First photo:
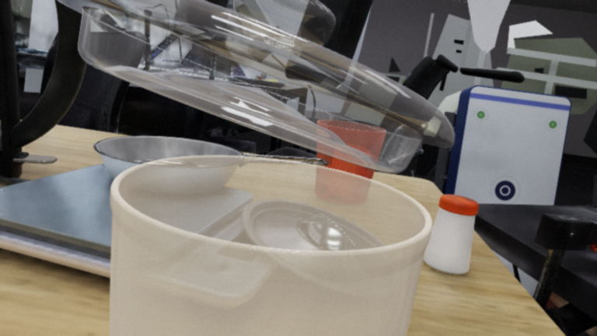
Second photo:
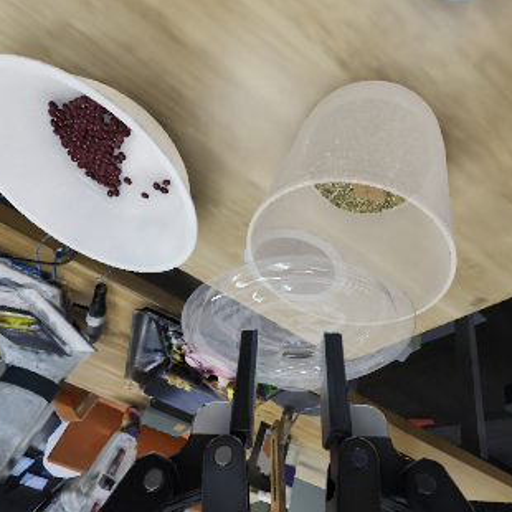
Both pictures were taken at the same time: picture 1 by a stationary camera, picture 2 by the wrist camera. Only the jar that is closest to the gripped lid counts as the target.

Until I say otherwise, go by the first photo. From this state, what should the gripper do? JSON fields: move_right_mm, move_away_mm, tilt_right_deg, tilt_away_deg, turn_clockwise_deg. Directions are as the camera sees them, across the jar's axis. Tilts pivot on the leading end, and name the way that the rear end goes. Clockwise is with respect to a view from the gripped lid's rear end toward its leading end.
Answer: {"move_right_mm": 9.4, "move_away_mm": 16.1, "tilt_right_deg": -13, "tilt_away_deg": -5, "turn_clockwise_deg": 0}

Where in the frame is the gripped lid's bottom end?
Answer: [248, 120]

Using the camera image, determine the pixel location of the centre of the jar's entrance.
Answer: [276, 189]

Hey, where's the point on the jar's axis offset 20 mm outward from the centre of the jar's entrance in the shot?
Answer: [284, 120]

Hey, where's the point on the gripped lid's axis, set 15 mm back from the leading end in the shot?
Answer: [269, 60]

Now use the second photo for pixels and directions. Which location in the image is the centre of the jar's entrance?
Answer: [343, 267]

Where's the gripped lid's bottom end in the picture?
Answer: [297, 312]

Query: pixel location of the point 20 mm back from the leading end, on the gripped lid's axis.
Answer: [298, 356]

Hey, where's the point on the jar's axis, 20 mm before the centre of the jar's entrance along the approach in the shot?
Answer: [335, 303]

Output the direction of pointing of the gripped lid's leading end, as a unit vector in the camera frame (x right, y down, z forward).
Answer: [0.00, -0.77, 0.64]

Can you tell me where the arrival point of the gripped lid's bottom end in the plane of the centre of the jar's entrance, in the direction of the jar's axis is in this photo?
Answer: [308, 276]

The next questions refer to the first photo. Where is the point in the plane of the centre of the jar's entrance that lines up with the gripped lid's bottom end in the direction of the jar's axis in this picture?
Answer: [239, 202]

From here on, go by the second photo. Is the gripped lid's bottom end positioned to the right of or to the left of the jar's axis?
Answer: left

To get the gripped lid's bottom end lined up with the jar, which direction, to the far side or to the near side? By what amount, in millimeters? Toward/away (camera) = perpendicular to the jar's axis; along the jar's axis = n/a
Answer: 12.2 mm to the near side

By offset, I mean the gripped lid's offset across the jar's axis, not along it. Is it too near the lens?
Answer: No
